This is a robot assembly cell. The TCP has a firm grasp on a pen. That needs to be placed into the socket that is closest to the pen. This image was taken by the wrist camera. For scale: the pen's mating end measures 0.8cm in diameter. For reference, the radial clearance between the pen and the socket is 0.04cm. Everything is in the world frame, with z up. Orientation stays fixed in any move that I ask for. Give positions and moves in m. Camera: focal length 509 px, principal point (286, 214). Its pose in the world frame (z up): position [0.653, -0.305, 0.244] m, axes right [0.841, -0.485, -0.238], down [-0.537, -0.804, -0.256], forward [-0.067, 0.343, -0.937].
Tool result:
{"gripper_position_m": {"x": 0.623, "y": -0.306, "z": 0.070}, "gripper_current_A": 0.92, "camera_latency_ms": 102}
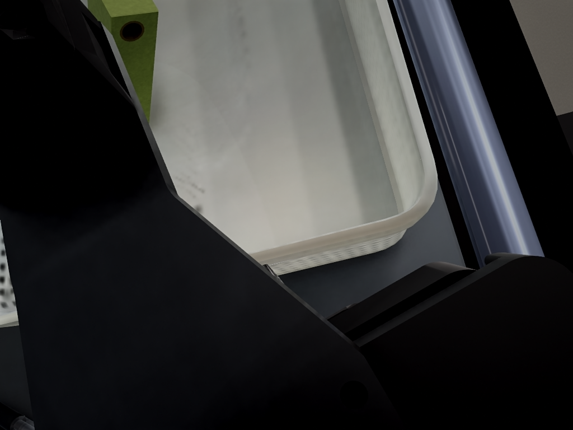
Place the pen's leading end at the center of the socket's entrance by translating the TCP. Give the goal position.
{"x": 0.623, "y": -0.186, "z": 0.072}
